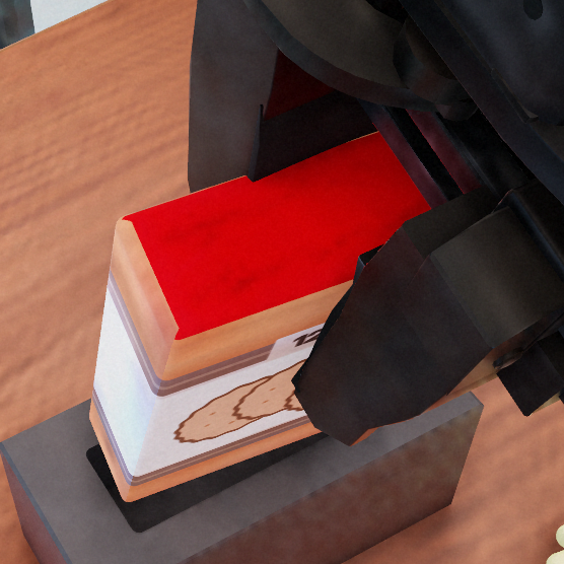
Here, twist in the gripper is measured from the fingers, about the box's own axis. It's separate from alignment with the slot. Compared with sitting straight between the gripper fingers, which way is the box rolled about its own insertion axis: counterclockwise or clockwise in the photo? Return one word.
clockwise
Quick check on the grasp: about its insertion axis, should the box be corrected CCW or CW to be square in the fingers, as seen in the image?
CCW
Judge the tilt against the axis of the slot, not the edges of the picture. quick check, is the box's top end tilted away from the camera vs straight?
no
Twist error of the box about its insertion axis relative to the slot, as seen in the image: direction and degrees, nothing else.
clockwise 7°
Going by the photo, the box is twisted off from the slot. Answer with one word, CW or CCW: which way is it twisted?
CW
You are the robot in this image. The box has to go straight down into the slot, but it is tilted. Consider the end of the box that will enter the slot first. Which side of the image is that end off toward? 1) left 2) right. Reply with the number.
1
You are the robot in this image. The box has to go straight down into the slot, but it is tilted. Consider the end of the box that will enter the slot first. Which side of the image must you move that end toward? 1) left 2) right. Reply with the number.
2
